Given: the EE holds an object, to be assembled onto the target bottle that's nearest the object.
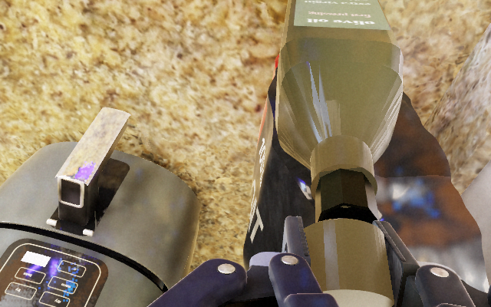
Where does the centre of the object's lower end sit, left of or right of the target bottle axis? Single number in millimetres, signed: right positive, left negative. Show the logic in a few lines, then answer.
Leading end at x=340, y=238, target bottle at x=347, y=225
Gap along the axis ≈ 15.7 mm
Pushed straight on, it lands at x=337, y=209
Its miss has a component of 8.0 px left
Scale that way ≈ 2.46 px/mm
Offset = 8.0 / 2.46 = 3.3 mm
=> -3.3
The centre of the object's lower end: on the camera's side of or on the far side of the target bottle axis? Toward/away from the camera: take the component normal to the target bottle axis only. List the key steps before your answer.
Leading end at x=340, y=238, target bottle at x=347, y=225
Gap along the axis ≈ 15.7 mm
Pushed straight on, it lands at x=337, y=209
Its miss has a component of 16.7 px towards the camera
Scale that way ≈ 1.69 px/mm
Offset = 16.7 / 1.69 = 9.9 mm
=> Camera's side
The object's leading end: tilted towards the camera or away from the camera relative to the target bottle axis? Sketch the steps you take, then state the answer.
If it were straight, the object would be seen about 49° from end-on
It's seen about 63° from end-on
Its back end leans 63 - 49 = 14° away from the camera, so its leading end points towards the camera
=> Towards
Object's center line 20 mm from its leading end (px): x=344, y=290
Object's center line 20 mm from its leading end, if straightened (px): x=343, y=283
